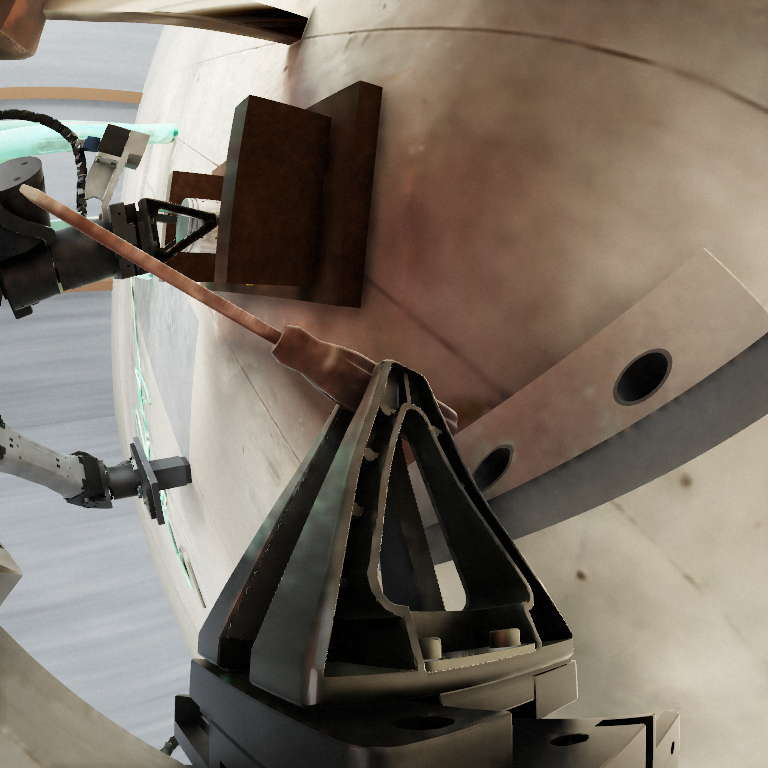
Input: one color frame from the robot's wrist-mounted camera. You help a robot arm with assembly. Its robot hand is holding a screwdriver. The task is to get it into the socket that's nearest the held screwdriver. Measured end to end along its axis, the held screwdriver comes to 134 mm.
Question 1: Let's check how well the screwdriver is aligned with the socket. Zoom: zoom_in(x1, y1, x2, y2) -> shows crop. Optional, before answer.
zoom_in(260, 250, 540, 530)
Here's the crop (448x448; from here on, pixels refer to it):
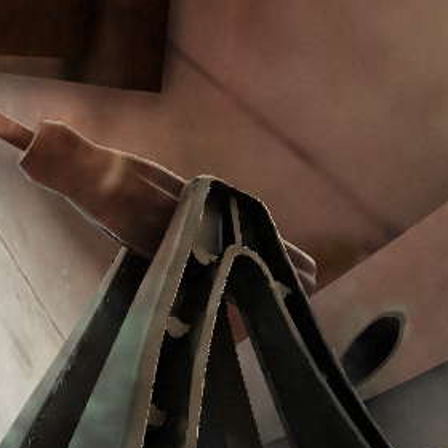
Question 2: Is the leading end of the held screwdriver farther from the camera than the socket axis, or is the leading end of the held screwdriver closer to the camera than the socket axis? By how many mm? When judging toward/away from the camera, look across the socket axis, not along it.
Farther, 6.1 mm
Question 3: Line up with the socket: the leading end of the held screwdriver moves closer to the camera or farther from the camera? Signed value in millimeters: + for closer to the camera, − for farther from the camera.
6.1
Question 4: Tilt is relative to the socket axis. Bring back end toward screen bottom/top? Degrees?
Toward screen top, 9°
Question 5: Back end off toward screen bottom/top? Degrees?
Toward screen bottom, 9°
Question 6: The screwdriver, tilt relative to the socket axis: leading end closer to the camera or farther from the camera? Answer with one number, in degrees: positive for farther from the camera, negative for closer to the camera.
19
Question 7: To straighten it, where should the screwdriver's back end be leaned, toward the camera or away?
It should be leaned away from the camera.
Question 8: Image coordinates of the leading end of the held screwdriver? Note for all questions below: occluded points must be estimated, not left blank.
x=296, y=293
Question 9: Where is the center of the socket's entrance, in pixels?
x=369, y=348
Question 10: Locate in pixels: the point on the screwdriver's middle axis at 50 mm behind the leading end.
x=57, y=158
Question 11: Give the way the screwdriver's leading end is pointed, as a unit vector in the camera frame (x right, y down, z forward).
[0.78, 0.46, 0.42]
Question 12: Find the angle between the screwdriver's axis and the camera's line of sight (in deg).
54 deg
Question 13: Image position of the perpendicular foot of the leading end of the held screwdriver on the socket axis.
x=308, y=296
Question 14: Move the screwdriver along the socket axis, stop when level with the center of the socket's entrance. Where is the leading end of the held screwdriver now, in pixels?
x=355, y=343
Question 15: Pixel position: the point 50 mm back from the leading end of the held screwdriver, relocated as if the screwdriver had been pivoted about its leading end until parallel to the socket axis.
x=84, y=114
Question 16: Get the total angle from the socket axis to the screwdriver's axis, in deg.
21 deg
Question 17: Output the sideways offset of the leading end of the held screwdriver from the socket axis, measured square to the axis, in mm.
6.1 mm
